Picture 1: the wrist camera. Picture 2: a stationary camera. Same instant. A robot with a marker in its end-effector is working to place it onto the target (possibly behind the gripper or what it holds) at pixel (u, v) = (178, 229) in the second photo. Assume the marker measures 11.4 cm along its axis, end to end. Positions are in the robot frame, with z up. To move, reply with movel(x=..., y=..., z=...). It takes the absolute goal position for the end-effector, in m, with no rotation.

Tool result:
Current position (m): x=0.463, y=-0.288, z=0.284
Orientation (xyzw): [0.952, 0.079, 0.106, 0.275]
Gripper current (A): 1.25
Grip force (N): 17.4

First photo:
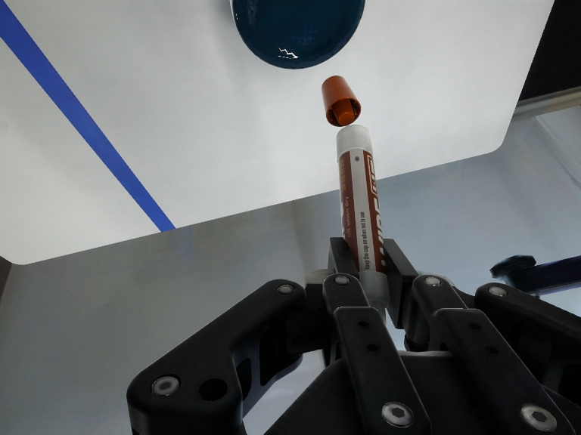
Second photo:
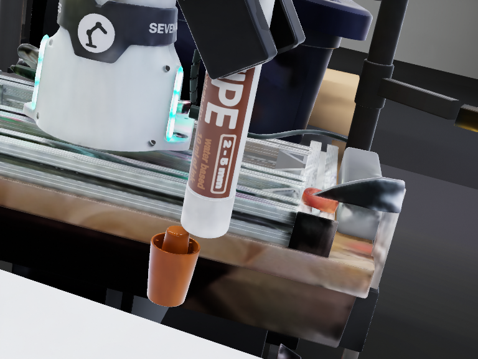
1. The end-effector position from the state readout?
x=0.463, y=-0.288, z=0.284

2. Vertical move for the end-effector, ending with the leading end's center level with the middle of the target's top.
movel(x=0.463, y=-0.288, z=0.280)
